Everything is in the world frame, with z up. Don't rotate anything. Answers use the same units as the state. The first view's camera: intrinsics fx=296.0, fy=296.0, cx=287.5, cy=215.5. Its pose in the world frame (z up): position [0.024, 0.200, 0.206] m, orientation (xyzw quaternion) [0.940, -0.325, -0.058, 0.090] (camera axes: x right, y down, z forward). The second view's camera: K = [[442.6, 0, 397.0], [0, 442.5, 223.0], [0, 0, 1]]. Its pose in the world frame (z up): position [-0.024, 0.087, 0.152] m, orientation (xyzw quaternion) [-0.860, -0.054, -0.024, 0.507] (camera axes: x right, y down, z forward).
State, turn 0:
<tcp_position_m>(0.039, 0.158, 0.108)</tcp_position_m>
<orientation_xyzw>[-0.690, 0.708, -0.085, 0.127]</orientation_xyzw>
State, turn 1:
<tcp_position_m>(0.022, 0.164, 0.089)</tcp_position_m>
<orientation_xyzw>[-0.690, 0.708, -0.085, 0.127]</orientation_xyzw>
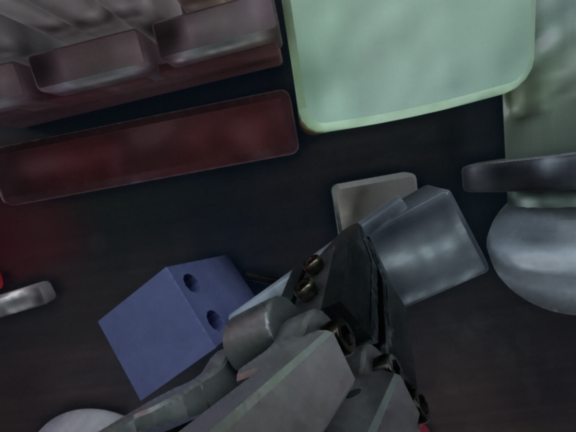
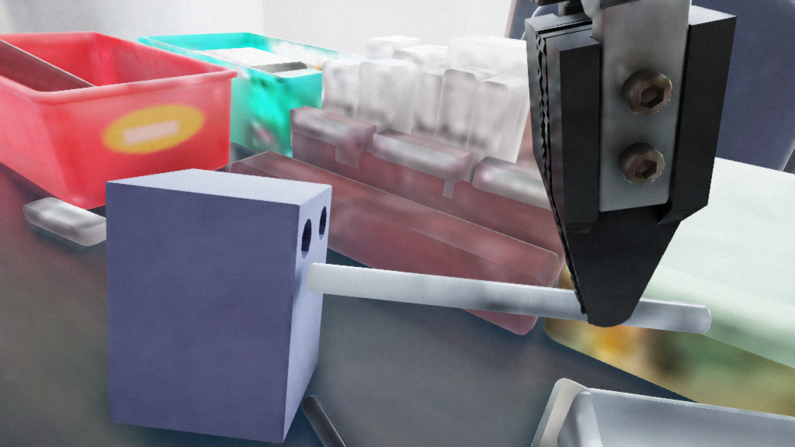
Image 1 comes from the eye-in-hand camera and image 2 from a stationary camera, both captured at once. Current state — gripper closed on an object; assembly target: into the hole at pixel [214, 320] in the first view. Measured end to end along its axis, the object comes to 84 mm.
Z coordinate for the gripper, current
0.089

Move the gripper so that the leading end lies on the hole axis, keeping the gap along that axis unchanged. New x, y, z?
(0.022, 0.171, 0.094)

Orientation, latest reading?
[-0.690, 0.708, -0.085, 0.127]
